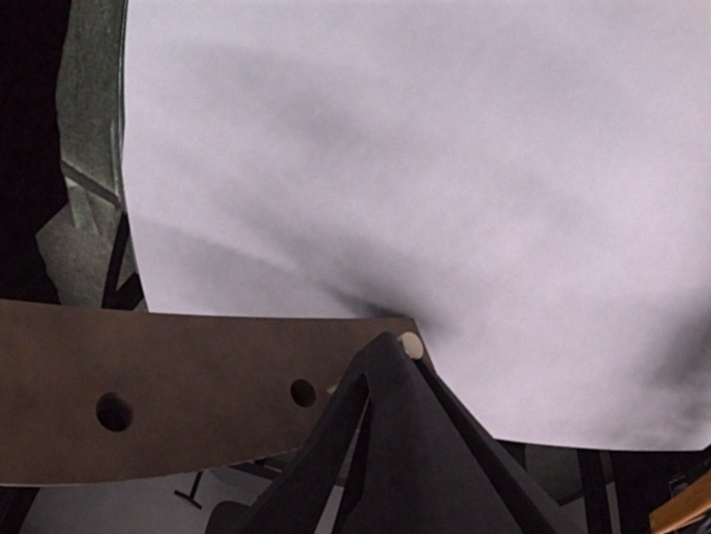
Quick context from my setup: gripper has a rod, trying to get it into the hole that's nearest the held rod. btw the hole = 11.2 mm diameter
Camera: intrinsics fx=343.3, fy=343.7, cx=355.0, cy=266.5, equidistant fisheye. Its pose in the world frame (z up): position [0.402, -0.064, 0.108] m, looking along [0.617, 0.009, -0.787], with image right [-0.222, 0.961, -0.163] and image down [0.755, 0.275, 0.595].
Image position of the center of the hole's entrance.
(303, 393)
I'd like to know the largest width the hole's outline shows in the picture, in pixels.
30 px
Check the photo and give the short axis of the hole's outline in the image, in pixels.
24 px
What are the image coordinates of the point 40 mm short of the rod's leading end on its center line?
(412, 345)
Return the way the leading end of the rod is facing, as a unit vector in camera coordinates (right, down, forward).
[-0.59, 0.53, 0.61]
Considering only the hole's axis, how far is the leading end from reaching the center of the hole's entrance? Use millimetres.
11.7 mm
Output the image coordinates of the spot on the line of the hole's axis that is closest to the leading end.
(322, 383)
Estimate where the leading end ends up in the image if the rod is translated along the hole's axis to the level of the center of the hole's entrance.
(312, 397)
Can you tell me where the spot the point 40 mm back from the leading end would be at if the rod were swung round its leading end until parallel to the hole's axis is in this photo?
(419, 341)
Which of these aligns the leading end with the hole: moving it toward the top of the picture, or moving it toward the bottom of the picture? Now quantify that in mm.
up, 3.0 mm
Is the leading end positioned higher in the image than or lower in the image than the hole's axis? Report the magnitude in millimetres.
lower, 3.0 mm
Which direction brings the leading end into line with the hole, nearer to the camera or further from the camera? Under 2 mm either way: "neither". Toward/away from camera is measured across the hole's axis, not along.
nearer
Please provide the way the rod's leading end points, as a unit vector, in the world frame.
[0.91, -0.42, -0.07]
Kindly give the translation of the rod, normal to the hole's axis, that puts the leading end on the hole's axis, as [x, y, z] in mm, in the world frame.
[-2.0, -3.7, 0.4]
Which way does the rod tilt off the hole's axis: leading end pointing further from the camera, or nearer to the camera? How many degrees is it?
further, 5°
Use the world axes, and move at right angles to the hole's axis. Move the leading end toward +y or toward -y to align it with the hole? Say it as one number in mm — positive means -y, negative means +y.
+3.7
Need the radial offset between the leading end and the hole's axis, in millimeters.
4.2 mm
